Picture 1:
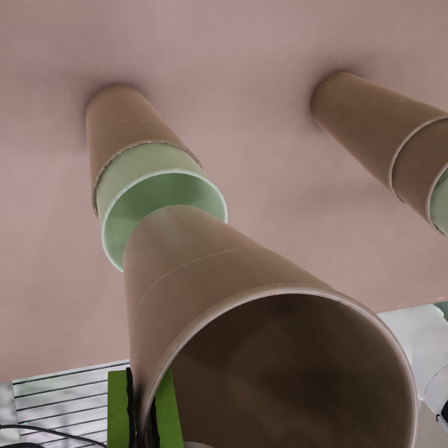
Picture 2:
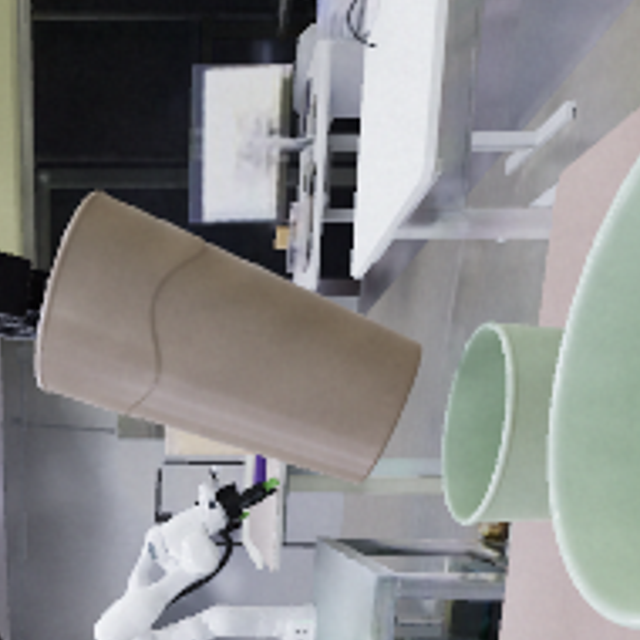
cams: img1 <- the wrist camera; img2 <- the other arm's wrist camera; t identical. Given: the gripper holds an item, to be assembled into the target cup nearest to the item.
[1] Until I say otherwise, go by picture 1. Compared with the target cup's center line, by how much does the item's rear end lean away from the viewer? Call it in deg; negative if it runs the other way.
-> -19
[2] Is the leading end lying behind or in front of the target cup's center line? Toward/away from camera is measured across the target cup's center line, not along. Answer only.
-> in front
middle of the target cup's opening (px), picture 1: (166, 228)
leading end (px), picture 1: (176, 258)
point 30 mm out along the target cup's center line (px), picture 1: (178, 255)
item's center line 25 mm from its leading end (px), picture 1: (185, 272)
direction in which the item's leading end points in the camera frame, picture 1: [-0.16, -0.05, 0.99]
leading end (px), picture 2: (390, 416)
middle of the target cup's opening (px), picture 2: (472, 426)
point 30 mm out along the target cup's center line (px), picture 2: (406, 426)
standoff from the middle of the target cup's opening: 37 mm
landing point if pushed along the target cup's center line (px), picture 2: (471, 417)
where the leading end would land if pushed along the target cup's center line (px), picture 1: (162, 223)
